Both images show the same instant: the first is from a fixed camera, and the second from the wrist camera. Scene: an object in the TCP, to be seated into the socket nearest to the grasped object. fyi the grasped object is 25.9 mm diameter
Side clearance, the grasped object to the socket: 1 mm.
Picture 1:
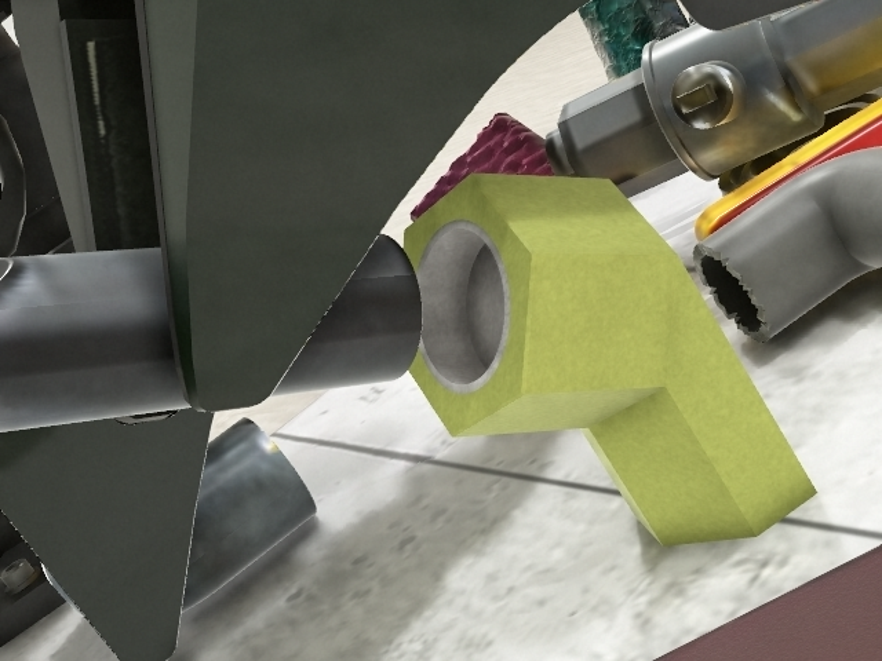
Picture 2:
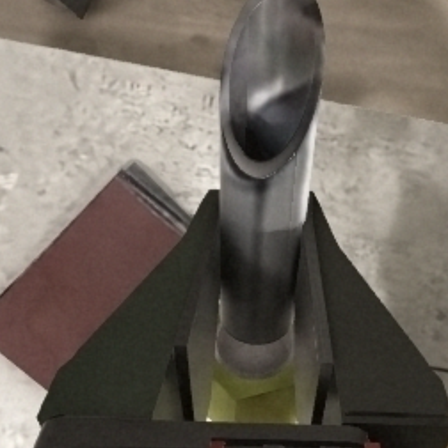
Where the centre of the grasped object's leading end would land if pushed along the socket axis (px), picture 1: (458, 306)
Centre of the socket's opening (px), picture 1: (459, 306)
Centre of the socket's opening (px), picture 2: (254, 341)
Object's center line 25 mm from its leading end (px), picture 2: (260, 262)

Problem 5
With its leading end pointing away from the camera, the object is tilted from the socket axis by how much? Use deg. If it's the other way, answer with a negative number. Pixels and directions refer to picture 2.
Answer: -4

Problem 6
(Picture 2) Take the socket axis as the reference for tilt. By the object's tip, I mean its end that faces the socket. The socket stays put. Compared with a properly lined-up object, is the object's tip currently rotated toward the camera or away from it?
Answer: The tip is rotated 4° toward the camera.
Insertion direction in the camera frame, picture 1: [0.84, -0.02, 0.55]
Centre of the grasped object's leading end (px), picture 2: (257, 314)
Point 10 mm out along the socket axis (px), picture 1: (412, 307)
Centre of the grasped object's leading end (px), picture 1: (382, 307)
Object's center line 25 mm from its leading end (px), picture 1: (254, 319)
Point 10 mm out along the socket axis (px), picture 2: (255, 324)

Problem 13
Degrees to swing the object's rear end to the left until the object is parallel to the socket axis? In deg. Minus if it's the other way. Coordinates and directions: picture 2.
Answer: -1
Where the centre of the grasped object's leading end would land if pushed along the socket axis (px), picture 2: (255, 341)
